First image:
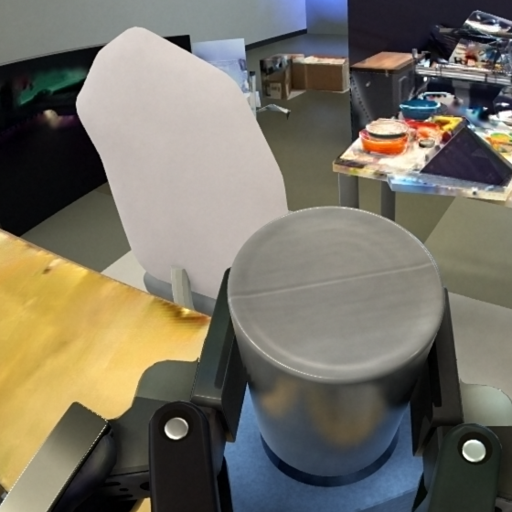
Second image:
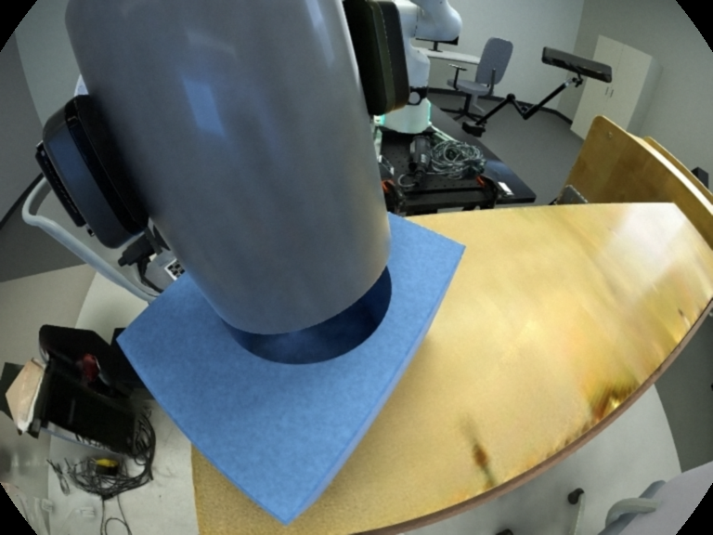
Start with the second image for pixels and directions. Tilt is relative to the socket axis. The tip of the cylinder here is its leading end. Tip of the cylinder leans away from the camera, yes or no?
No

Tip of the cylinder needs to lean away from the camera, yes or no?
Yes

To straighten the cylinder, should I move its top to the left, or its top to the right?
Top to the right

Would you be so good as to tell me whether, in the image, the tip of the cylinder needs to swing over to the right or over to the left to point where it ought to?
It needs to swing 11° over to the left.
